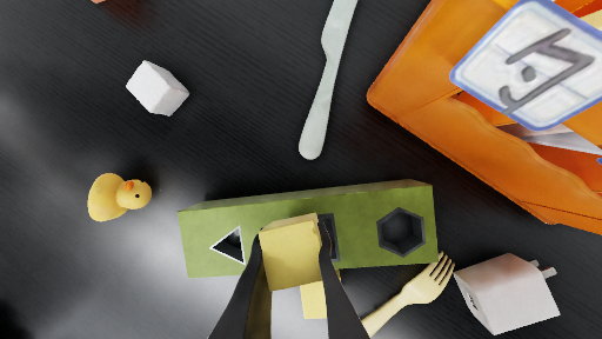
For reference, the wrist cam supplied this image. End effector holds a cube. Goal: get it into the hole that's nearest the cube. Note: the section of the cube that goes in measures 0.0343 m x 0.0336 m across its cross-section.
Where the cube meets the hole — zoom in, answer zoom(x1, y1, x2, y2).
zoom(230, 180, 370, 320)
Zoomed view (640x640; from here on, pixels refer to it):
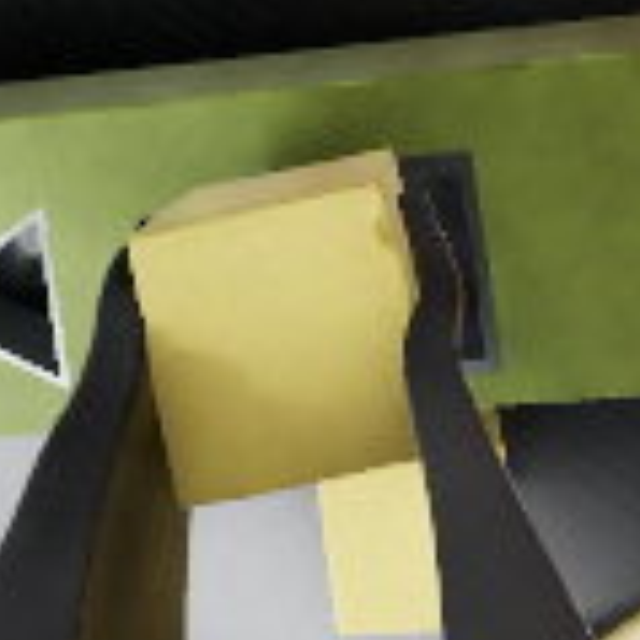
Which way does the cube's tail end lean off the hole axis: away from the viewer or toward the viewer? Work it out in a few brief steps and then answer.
Leading end at (315, 270)
30 mm back along its center line: (289, 334)
If it were straight, that would be at (290, 370)
The difference has a component of 33.1 px toward the viewer
At about 7.54 px/mm, that's 33.1 / 7.54 = 4.4 mm
Its tail end leans asin(4.4 / 30) = 8° that way, so its leading end points away from the viewer
Answer: Toward
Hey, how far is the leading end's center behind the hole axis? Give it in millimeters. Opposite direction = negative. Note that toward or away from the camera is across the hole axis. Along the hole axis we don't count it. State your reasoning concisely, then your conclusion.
Leading end at (315, 270), hole at (373, 272)
Gap along the axis ≈ 12.6 mm
Pushed straight in, it lands at (323, 239)
Its miss has a component of 21.4 px toward the viewer
Scale that way ≈ 5.57 px/mm
Offset = 21.4 / 5.57 = 3.8 mm
Answer: -3.8
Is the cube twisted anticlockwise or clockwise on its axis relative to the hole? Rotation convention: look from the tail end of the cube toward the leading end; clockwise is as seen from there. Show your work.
Across its leading end, its midline runs from (213, 290) to (420, 249)
Matched to the hole, that would run from (211, 279) to (422, 261)
So it's rolled about 6° anticlockwise
Answer: Anticlockwise
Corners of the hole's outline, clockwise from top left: (262, 184), (463, 165), (487, 359), (287, 374)
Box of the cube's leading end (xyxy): [192, 145, 444, 395]
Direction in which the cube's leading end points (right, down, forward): [0.10, 0.08, 0.99]
